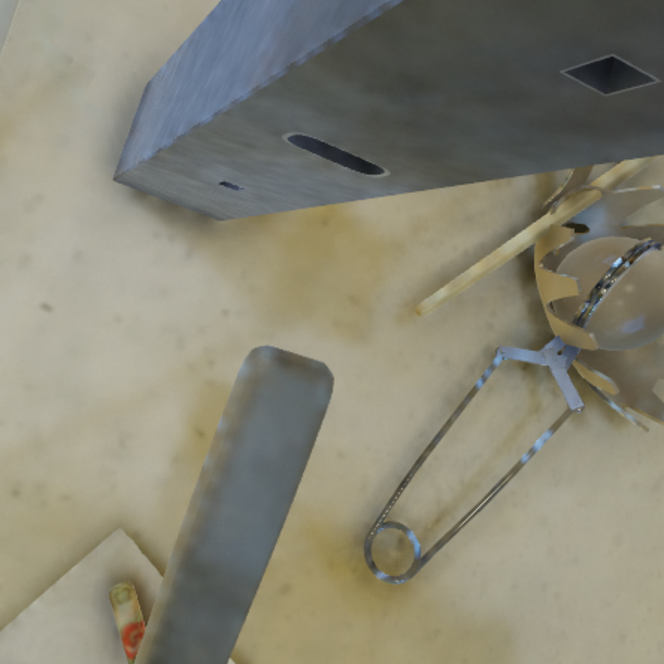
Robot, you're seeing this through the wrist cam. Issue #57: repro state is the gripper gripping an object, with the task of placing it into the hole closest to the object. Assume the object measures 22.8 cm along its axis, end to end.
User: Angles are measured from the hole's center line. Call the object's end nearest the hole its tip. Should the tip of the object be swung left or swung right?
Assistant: It should be swung left.

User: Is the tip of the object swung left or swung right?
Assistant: It's swung right.

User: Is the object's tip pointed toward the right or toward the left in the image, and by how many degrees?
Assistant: Toward the right, 4°

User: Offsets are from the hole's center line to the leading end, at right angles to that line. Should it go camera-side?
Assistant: No.

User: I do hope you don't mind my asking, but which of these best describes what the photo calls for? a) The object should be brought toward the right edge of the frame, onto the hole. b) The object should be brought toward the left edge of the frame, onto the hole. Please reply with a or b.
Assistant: b

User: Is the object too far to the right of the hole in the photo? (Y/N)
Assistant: Y

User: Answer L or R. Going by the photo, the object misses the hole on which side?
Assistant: R

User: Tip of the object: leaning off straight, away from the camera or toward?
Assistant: Toward

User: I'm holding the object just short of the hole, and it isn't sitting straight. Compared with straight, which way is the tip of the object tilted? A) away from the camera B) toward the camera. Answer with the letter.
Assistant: B

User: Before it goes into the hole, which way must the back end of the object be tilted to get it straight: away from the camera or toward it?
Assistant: The back end must be tilted 9° toward the camera.
